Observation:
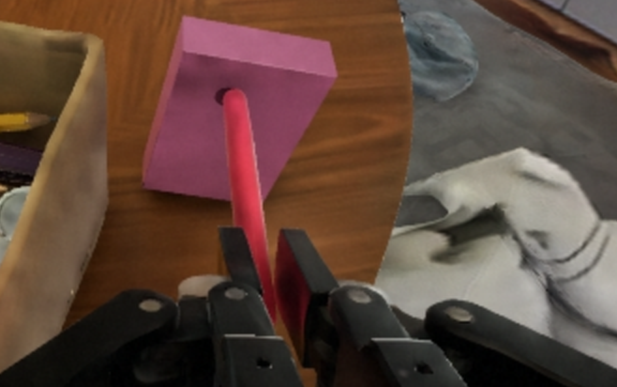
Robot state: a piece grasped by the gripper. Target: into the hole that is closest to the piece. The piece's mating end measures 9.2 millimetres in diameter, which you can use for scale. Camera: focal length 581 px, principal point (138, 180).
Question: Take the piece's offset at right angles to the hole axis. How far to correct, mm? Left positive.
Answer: 2.7 mm
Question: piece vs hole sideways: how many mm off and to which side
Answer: 2.7 mm, right
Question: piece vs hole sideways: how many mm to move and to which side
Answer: 2.7 mm, left
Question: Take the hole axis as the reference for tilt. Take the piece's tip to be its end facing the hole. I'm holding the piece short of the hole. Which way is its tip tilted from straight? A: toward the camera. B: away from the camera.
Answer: B
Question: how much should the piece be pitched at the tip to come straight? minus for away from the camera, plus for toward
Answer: +4°
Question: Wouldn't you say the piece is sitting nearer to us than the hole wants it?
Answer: Yes
